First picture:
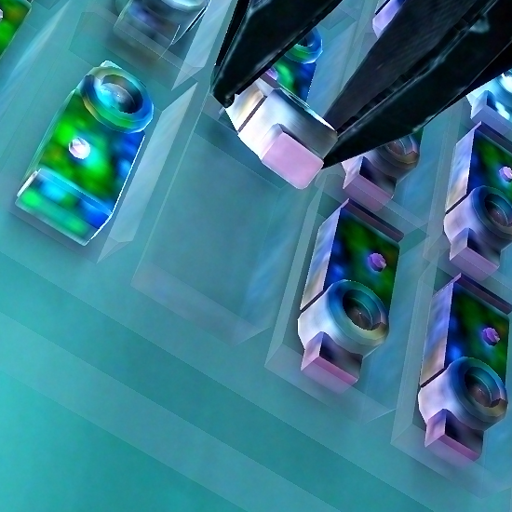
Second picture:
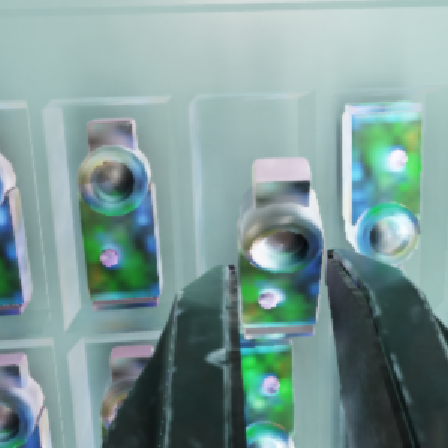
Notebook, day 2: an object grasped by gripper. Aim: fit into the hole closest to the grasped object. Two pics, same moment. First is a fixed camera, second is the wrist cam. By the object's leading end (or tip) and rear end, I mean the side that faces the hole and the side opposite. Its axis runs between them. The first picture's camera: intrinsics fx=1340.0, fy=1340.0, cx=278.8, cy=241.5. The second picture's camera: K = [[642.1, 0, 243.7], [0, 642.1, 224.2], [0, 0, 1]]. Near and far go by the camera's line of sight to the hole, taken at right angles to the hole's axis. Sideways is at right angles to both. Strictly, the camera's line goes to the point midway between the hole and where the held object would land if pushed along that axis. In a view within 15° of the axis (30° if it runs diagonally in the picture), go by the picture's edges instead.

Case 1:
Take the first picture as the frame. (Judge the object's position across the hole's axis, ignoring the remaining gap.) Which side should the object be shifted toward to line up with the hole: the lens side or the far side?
the lens side
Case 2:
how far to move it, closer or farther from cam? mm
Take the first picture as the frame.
closer, 1 mm
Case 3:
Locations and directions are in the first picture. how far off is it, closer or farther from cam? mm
farther, 1 mm
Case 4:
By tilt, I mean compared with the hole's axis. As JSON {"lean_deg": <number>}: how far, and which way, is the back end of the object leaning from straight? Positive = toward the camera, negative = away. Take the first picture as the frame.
{"lean_deg": -31}
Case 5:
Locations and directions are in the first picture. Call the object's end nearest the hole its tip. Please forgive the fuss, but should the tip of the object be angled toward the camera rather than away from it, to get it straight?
No
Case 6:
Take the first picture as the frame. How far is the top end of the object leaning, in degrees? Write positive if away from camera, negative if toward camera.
+31°
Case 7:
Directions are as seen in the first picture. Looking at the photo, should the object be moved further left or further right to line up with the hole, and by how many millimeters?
Further right, 3 mm
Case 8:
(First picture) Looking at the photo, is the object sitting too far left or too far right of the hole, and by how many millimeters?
Too far left, 3 mm
